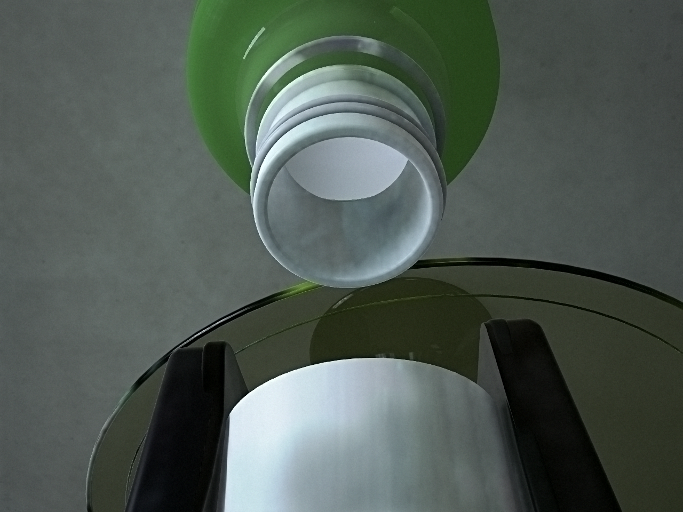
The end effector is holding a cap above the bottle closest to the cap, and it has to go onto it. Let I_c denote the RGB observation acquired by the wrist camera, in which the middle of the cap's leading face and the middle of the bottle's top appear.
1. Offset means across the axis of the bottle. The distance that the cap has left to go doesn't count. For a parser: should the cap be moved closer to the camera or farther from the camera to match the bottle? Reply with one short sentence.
It should be moved closer to the camera.

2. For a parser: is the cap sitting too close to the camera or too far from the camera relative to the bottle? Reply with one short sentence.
It is too far from the camera.

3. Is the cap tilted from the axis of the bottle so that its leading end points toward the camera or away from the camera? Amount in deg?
10° toward

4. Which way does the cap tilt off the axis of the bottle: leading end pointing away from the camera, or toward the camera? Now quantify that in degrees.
10° toward
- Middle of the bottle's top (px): (348, 214)
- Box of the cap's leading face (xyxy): [223, 356, 500, 498]
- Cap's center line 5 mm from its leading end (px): (365, 483)
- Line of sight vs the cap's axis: 61°
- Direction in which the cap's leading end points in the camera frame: [-0.03, -0.70, 0.72]
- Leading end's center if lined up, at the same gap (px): (356, 355)
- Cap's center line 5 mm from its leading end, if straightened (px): (364, 478)
